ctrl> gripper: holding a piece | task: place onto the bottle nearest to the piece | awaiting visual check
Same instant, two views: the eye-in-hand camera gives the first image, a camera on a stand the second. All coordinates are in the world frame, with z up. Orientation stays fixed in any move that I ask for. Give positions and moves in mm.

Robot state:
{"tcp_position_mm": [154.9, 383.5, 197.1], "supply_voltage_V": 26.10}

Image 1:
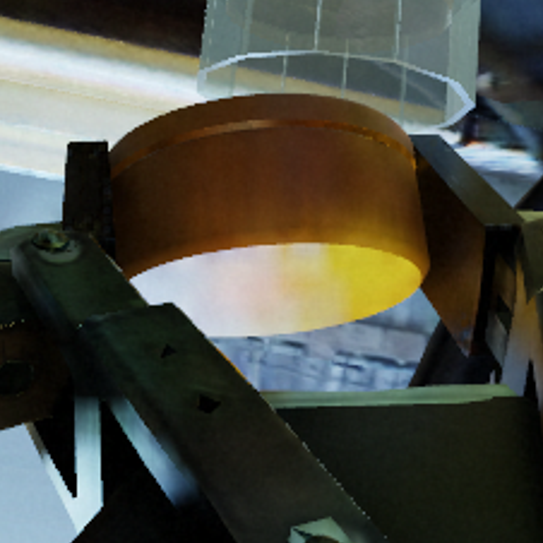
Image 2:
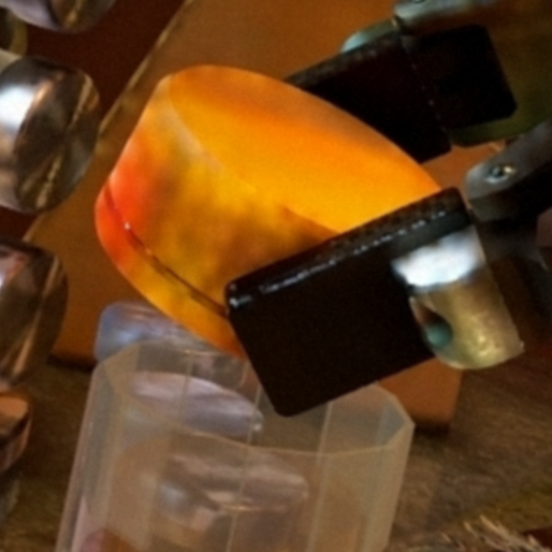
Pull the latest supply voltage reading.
26.10 V
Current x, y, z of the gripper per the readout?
[154.9, 383.5, 197.1]
